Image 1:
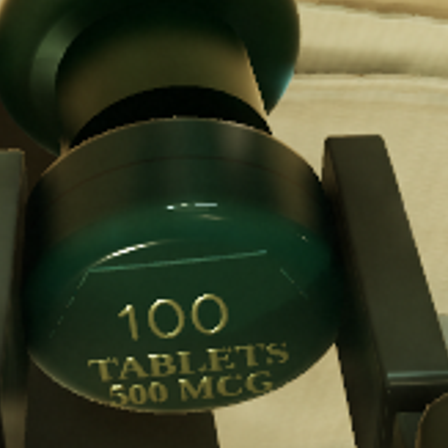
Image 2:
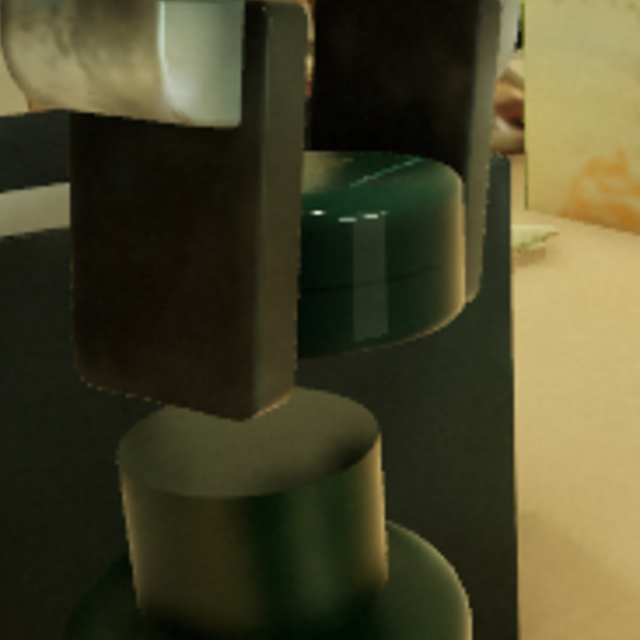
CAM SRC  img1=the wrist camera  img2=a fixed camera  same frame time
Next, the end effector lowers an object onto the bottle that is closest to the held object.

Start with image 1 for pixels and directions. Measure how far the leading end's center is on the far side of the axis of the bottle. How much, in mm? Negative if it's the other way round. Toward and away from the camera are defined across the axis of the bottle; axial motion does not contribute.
-6
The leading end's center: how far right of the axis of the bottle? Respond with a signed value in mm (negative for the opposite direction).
-1
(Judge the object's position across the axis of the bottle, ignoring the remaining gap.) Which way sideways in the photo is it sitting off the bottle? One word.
left
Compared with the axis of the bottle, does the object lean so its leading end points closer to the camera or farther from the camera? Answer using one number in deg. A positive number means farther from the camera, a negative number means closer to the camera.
-1
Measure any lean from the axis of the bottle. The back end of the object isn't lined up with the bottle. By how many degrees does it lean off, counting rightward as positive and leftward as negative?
-4°
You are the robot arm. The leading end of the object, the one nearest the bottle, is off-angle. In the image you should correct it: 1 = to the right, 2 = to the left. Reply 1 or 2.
2
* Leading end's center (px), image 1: (174, 222)
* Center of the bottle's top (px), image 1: (169, 166)
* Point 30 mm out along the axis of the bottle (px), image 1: (206, 347)
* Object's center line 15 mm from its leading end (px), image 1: (184, 324)
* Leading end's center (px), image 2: (289, 313)
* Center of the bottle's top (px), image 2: (248, 436)
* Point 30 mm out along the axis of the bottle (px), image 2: (224, 185)
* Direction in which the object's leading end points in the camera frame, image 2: [0.05, 0.96, 0.27]
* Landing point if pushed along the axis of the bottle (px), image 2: (299, 439)
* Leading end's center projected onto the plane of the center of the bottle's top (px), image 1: (158, 137)
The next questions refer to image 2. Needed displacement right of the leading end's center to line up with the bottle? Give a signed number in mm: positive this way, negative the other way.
-6
